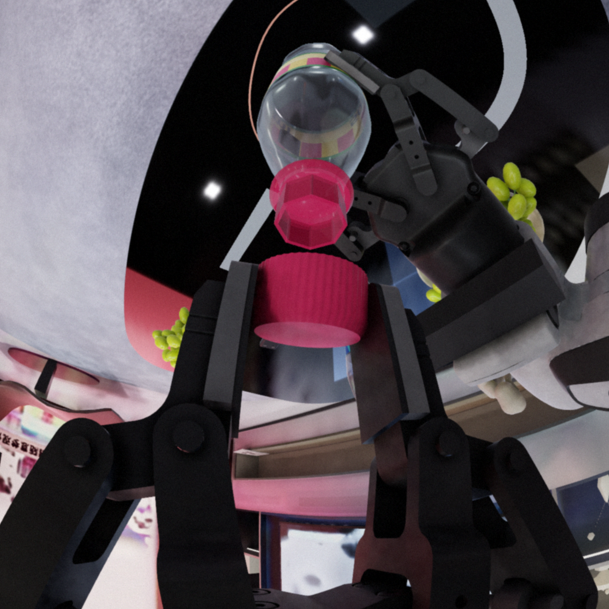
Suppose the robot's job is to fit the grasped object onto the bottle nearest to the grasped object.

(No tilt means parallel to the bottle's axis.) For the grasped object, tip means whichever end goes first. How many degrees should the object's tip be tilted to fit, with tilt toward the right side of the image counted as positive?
-4°
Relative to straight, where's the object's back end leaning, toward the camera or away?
It's leaning away from the camera.
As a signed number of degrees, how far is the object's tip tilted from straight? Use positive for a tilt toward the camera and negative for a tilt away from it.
+16°
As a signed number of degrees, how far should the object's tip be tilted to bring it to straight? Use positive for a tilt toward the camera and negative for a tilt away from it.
-16°
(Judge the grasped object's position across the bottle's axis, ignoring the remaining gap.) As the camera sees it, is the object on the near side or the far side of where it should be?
the near side
